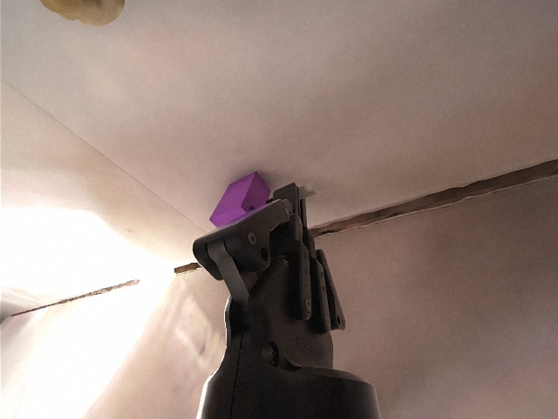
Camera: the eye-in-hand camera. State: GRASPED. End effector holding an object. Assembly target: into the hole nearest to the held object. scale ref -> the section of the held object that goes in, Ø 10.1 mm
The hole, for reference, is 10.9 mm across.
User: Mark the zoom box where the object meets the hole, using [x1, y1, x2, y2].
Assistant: [220, 150, 320, 250]
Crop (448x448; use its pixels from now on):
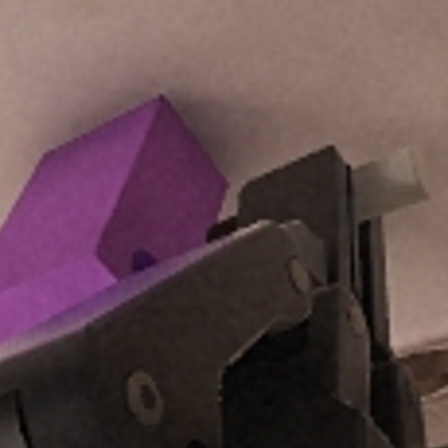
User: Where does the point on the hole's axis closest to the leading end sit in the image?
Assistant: (211, 249)
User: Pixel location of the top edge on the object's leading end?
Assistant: (210, 225)
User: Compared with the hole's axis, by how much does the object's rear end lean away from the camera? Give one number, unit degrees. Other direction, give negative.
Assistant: 0
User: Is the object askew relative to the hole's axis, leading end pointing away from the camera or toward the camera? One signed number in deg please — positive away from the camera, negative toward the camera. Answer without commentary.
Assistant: 0
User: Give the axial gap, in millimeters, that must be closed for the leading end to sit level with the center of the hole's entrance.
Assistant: 16 mm
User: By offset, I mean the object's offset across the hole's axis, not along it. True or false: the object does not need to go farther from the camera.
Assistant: True
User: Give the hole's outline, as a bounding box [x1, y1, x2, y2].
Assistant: [130, 249, 164, 299]
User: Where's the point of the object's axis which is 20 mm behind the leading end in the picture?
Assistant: (304, 214)
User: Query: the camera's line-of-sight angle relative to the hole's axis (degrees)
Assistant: 57
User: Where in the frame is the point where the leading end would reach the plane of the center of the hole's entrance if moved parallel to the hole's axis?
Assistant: (156, 273)
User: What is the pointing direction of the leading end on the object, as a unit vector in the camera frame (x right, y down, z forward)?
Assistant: [-0.84, 0.32, 0.44]
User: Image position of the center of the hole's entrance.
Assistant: (147, 274)
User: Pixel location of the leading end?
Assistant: (219, 248)
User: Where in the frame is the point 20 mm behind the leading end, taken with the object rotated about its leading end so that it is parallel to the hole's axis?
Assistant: (304, 214)
